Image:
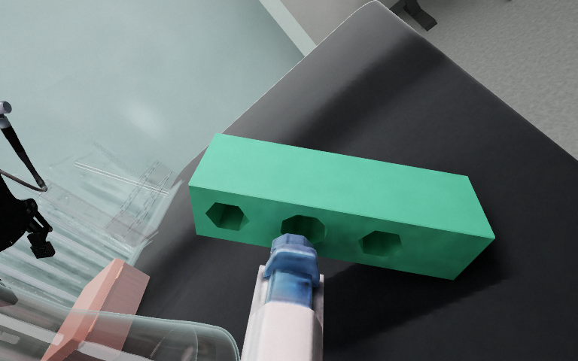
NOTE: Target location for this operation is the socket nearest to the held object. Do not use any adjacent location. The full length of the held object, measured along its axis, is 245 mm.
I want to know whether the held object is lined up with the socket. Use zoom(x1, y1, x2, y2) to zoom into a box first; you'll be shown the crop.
zoom(200, 151, 410, 361)
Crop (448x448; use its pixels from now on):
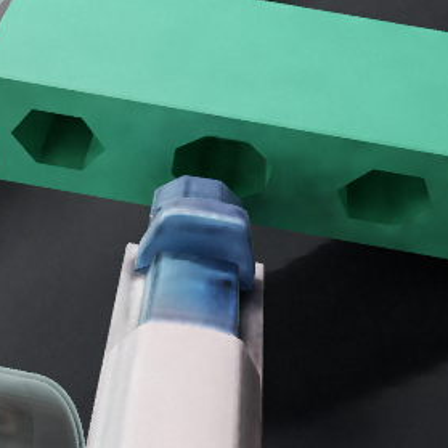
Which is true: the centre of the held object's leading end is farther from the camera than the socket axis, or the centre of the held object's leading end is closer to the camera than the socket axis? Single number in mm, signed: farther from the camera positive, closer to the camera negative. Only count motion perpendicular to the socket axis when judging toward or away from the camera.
6.4
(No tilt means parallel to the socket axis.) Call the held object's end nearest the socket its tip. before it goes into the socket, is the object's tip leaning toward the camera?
no
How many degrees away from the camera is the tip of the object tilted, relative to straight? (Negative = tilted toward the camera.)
6.5°
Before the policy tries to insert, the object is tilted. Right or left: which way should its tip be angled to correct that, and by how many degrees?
Right, 1.8 degrees
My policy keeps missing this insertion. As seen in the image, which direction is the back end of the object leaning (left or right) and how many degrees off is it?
Right, 1.8 degrees
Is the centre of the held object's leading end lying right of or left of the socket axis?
Left
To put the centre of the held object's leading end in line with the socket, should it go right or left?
Right
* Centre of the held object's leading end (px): (197, 206)
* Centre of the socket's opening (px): (220, 169)
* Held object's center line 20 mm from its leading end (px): (187, 295)
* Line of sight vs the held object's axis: 49.1 degrees
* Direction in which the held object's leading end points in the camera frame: [0.09, -0.59, 0.80]
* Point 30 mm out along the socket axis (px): (203, 318)
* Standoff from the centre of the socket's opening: 4.7 mm
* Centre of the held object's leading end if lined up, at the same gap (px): (218, 189)
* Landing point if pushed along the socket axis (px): (199, 186)
